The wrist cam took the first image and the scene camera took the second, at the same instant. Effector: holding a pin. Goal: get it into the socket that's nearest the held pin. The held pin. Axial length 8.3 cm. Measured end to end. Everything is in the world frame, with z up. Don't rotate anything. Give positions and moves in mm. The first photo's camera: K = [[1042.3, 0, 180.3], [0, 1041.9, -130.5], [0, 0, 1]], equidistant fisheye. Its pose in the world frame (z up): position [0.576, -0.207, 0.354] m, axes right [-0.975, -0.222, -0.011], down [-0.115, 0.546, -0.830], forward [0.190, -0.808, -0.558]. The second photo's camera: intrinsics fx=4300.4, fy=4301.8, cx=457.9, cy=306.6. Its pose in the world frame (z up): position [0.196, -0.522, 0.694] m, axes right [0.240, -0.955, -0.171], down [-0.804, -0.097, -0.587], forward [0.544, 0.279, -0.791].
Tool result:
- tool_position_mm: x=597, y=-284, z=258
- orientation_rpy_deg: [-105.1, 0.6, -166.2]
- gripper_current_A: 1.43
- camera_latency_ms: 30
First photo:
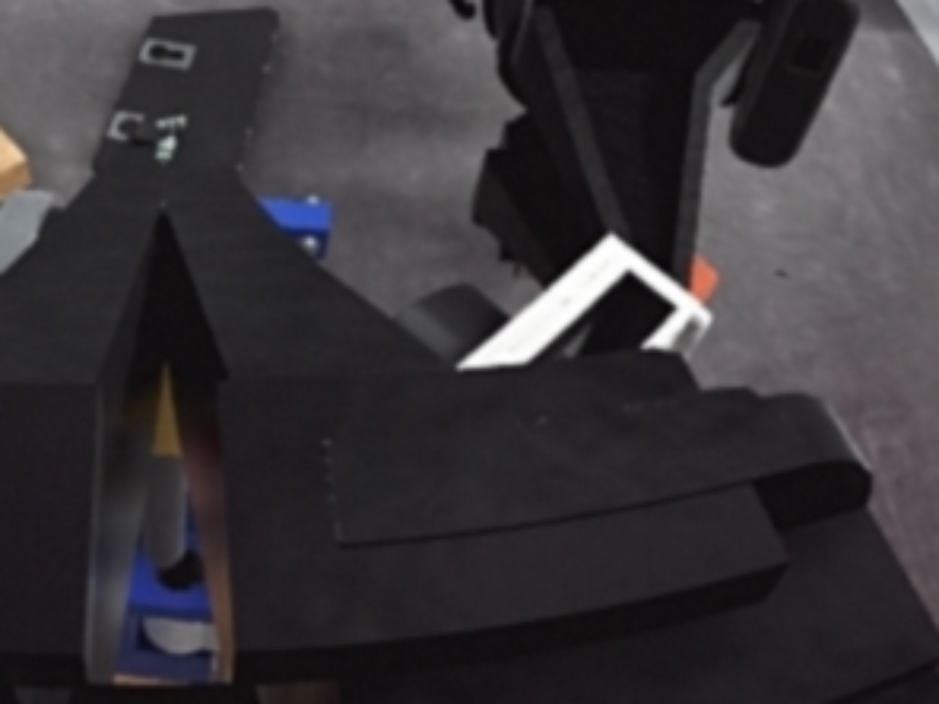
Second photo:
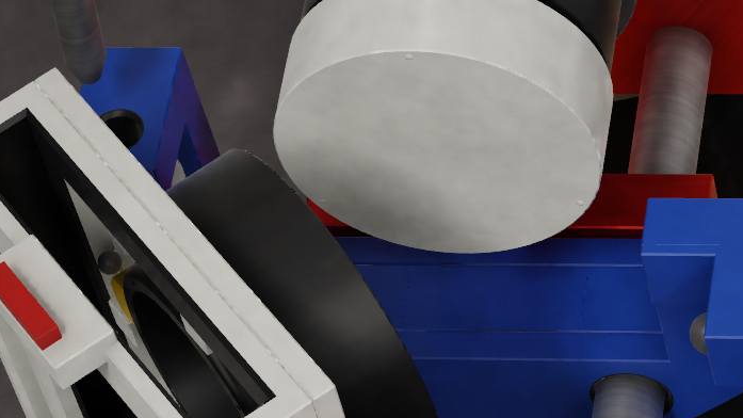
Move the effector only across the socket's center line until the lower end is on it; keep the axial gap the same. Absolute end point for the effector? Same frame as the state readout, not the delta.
x=595, y=-286, z=258
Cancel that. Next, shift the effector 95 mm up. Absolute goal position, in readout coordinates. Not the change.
x=597, y=-284, z=353
